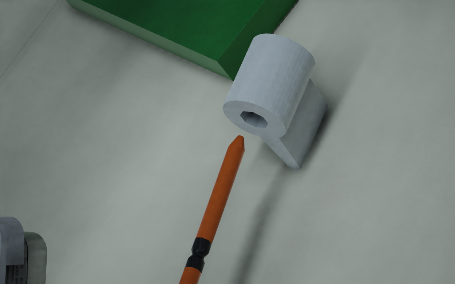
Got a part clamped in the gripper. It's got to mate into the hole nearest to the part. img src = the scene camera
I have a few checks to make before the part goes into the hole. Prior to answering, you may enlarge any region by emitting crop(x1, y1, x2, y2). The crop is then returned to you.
crop(170, 90, 290, 210)
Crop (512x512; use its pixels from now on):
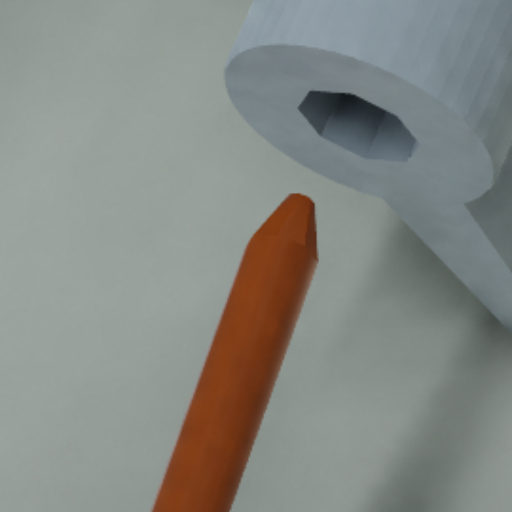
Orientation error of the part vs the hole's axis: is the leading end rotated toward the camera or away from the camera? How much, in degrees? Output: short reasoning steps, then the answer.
If it were straight, the part would be seen about 66° from end-on
It's seen about 61° from end-on
Its tail end leans 66 - 61 = 5° toward the camera, so its leading end points away from the camera
Answer: Away, 5°
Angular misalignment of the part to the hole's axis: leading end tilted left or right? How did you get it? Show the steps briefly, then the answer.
Leading end at (300, 200)
30 mm back along its center line: (203, 474)
If it were straight, that would be at (177, 476)
The difference has a component of 22.0 px right
At about 11.08 px/mm, that's 22.0 / 11.08 = 2.0 mm
Its tail end leans asin(2.0 / 30) = 4° that way, so its leading end points left
Answer: Left
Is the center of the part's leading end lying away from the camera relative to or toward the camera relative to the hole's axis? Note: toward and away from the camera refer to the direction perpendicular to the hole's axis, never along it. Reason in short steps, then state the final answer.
Leading end at (300, 200), hole at (358, 126)
Gap along the axis ≈ 10.7 mm
Pushed straight in, it lands at (343, 104)
Its miss has a component of 13.7 px toward the camera
Scale that way ≈ 4.58 px/mm
Offset = 13.7 / 4.58 = 3.0 mm
Answer: Toward
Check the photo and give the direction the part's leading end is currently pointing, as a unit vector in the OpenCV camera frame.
[0.30, -0.82, 0.48]
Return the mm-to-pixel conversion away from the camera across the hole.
4.6
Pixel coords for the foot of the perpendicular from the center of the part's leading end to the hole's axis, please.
(316, 222)
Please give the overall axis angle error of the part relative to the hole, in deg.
6°
